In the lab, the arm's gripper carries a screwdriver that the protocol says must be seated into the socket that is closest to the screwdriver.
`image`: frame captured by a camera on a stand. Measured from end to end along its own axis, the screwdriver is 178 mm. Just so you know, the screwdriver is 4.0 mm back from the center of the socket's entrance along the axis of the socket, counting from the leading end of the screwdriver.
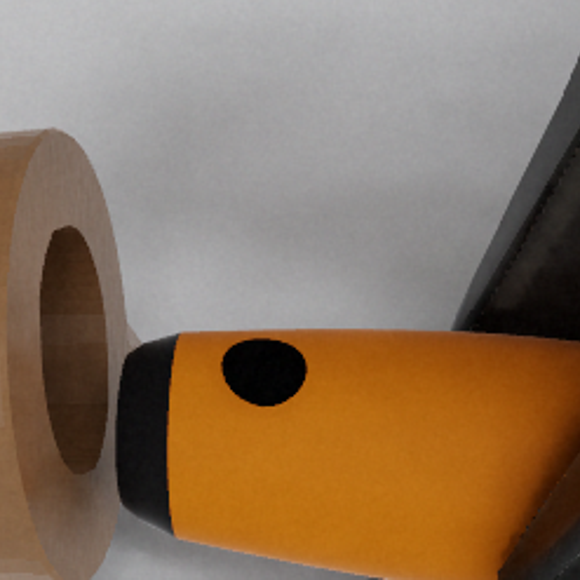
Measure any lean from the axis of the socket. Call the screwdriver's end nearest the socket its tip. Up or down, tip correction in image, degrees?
Down 4°
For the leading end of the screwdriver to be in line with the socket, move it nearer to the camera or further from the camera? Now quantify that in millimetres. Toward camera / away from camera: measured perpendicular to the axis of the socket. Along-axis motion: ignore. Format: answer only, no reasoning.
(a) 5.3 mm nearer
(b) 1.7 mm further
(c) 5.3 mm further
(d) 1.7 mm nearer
a
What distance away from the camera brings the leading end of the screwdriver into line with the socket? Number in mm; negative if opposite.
-5.3
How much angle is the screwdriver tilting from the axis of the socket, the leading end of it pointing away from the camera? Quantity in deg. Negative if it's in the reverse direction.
-4
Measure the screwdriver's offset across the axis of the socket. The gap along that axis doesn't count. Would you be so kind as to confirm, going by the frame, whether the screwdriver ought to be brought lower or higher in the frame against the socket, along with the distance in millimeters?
Higher, 9.0 mm
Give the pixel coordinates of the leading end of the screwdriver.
(125, 428)
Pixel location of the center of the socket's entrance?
(77, 347)
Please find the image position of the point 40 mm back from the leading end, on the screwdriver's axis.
(504, 460)
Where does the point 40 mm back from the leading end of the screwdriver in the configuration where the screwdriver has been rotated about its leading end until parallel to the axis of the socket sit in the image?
(503, 431)
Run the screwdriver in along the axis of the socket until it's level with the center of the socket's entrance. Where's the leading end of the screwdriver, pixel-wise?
(92, 428)
